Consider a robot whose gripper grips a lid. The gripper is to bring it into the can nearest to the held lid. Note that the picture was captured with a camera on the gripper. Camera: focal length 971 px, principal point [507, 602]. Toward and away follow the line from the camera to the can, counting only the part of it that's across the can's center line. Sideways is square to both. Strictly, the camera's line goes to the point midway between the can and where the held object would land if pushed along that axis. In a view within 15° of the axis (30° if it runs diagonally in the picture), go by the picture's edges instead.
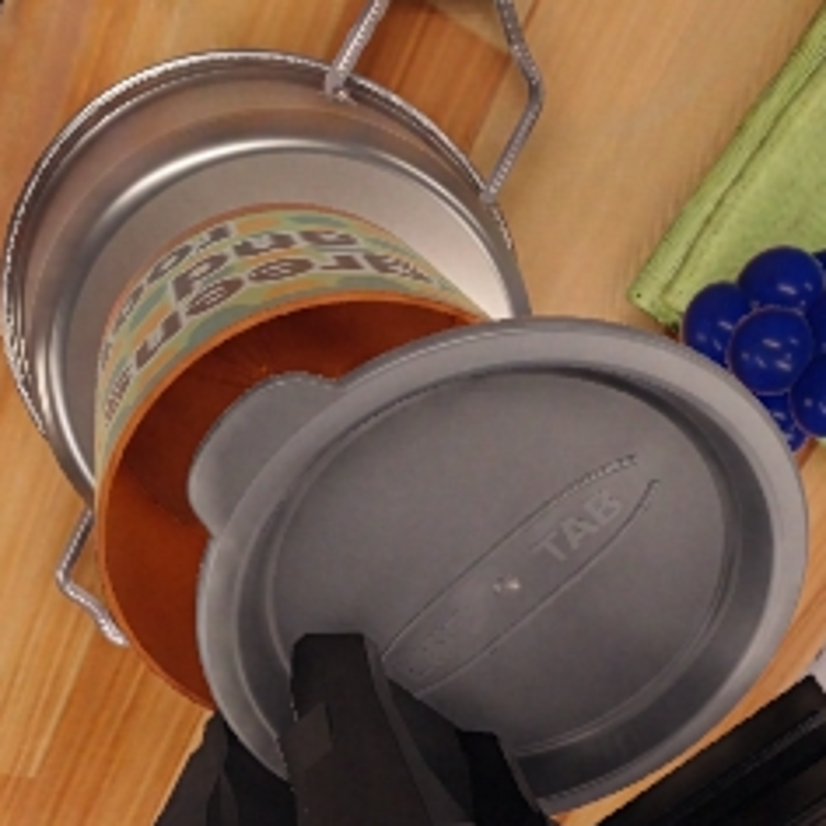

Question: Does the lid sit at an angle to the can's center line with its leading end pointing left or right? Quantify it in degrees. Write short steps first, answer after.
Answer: Leading end at [506, 586]
10 mm back along its center line: [527, 642]
If it were straight, that would be at [538, 636]
The difference has a component of 12.2 px left
At about 9.65 px/mm, that's 12.2 / 9.65 = 1.3 mm
Its tail end leans asin(1.3 / 10) = 7° that way, so its leading end points right
Answer: Right, 7 degrees
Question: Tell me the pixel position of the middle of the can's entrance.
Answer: [363, 540]
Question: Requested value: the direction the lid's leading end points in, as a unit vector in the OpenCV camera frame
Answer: [-0.22, -0.59, 0.78]
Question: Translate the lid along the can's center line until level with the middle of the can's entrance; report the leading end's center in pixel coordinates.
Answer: [452, 500]
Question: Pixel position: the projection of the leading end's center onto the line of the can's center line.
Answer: [404, 634]
